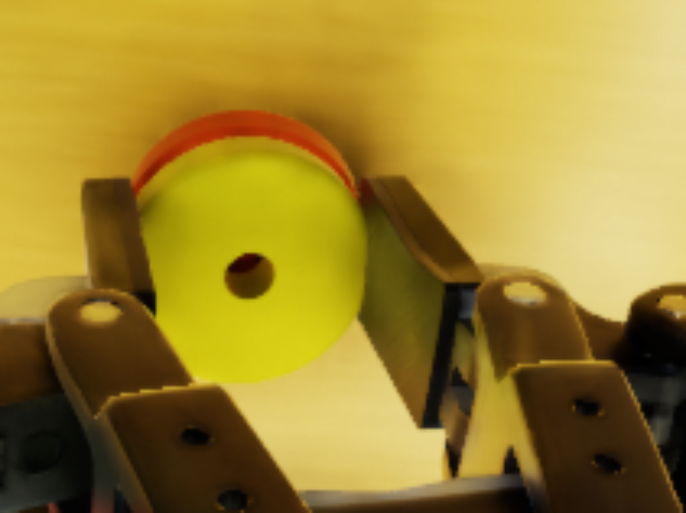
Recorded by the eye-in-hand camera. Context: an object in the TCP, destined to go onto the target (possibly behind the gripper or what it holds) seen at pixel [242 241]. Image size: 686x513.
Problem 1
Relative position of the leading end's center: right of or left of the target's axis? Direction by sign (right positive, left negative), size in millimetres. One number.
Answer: -0.6
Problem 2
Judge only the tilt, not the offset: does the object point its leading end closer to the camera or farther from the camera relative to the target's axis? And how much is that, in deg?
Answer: Farther, 7°
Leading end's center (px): [239, 251]
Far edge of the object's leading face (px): [248, 357]
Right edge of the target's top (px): [363, 230]
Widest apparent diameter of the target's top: 240 px
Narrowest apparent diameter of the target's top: 205 px
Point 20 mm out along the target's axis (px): [248, 313]
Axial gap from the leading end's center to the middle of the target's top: 3.3 mm
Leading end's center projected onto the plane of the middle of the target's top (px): [239, 240]
